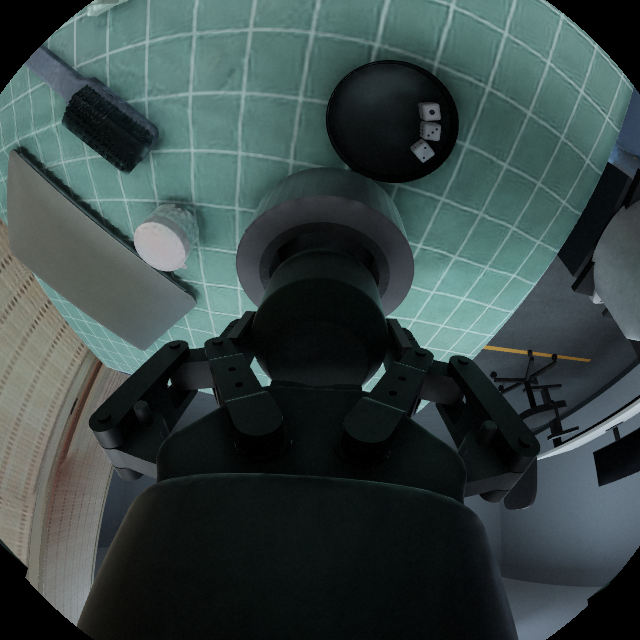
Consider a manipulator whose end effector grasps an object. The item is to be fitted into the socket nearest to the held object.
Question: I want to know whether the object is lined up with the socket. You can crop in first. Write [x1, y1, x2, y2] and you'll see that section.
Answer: [210, 220, 460, 470]
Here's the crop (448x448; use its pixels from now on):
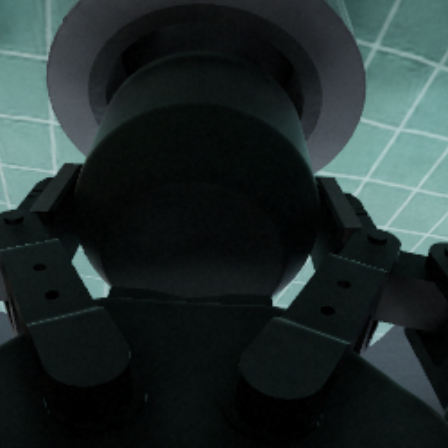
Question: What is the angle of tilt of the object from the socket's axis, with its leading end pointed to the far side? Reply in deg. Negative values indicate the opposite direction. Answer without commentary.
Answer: 24
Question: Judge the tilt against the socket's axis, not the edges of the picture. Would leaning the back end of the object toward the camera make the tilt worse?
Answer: Yes
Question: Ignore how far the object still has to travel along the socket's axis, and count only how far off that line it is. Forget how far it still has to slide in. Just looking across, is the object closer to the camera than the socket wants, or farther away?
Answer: farther away
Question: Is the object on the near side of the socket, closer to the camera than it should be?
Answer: No
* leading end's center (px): (200, 152)
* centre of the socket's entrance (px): (204, 106)
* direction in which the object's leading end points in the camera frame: [0.04, -0.45, 0.89]
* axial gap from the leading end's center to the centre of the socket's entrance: 19 mm
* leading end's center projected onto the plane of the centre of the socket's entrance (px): (203, 117)
